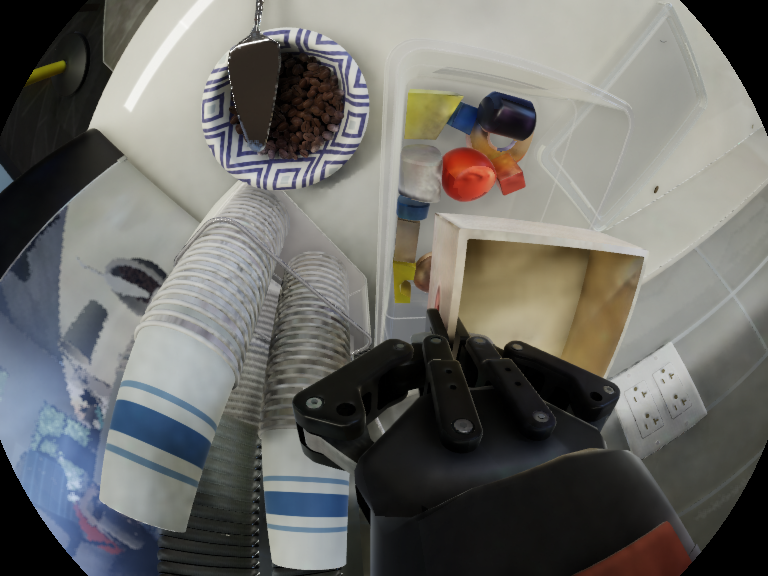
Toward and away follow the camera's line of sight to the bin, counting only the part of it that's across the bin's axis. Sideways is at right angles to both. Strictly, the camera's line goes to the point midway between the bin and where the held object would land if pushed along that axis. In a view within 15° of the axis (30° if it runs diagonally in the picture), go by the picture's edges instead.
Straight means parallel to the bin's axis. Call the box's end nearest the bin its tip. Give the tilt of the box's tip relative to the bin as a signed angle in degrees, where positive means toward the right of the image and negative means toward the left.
-10.5°
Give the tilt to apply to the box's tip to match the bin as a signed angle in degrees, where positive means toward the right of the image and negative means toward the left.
+10.5°
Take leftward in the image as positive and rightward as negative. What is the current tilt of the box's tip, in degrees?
10.5°
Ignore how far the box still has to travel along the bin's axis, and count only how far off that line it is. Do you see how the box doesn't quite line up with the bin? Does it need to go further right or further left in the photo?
It needs to go further right.
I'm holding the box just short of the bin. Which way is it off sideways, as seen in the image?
Left.
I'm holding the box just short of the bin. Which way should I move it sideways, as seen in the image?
Right.
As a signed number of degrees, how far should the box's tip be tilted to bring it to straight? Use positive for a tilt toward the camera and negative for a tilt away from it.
+22.1°
